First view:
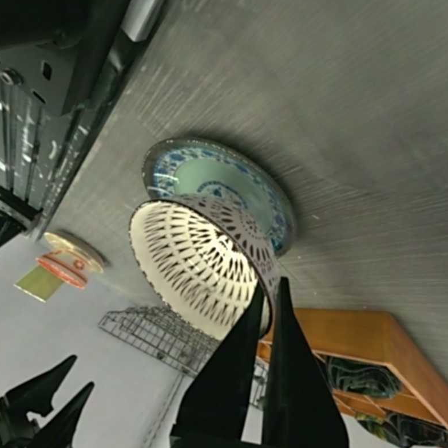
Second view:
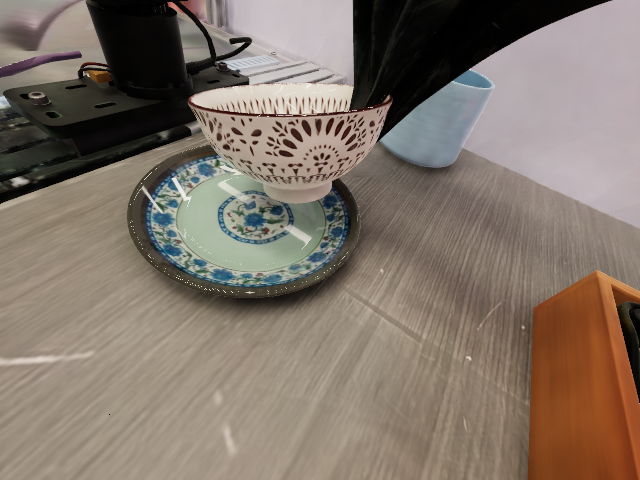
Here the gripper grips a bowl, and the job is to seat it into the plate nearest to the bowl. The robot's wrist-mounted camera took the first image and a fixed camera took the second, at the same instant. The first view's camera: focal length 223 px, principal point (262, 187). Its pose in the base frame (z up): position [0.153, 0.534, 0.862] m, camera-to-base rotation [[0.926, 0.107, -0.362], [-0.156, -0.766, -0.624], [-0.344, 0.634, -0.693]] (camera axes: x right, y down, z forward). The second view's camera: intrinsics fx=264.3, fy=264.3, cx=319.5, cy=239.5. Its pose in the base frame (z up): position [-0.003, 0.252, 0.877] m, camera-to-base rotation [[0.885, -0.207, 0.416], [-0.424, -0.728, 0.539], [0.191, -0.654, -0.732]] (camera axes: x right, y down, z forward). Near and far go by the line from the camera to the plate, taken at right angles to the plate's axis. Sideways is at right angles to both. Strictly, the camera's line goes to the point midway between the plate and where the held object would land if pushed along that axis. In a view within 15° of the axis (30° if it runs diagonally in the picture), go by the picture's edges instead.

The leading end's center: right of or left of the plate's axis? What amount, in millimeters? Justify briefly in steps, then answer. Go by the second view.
Leading end at (298, 188), plate at (256, 199)
Gap along the axis ≈ 8.0 mm
Pushed straight in, it lands at (296, 196)
Its miss has a component of 40.3 px right
Scale that way ≈ 1.4 px/mm
Offset = 40.3 / 1.4 = 28.8 mm
=> Right, 28.8 mm
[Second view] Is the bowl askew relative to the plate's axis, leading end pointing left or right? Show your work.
Leading end at (298, 188)
50 mm back along its center line: (294, 113)
If it were straight, that would be at (309, 120)
The difference has a component of 14.8 px left
At about 1.68 px/mm, that's 14.8 / 1.68 = 8.8 mm
Its back end leans asin(8.8 / 50) = 10° that way, so its leading end points right
=> Right
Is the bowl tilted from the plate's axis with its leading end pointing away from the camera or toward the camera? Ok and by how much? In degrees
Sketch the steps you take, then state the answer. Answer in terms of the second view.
If it were straight, the bowl would be seen about 53° from end-on
It's seen about 65° from end-on
Its back end leans 65 - 53 = 12° away from the camera, so its leading end points toward the camera
=> Toward, 12°
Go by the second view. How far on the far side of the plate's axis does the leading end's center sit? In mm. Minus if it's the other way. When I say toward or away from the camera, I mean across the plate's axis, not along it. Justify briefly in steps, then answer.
The second view: leading end at (298, 188), plate at (256, 199)
The first view: leading end at (240, 228), plate at (214, 213)
Let g be the gap along the axis, d the offset away from the second view's camera, and s the offset to the right in the second view
s ≈ 28.9 mm
In the second view it looks 9.2 mm out along the axis: 0.76 g + 0.65 d - 0.06 s = 9.2
In the first view it looks -1.3 mm out along the axis: 0.85 g - 0.51 d - 0.15 s = -1.3
Solving: g = 8.0 mm, d = 7.4 mm
=> +7.4
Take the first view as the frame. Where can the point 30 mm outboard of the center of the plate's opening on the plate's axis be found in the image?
(196, 239)
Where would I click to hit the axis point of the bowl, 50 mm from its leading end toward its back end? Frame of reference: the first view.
(202, 268)
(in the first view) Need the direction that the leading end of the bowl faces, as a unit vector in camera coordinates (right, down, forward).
[0.45, -0.40, 0.80]
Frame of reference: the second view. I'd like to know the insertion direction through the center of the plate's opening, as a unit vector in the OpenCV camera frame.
[-0.19, 0.65, 0.73]
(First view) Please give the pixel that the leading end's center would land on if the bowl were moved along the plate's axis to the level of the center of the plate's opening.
(244, 221)
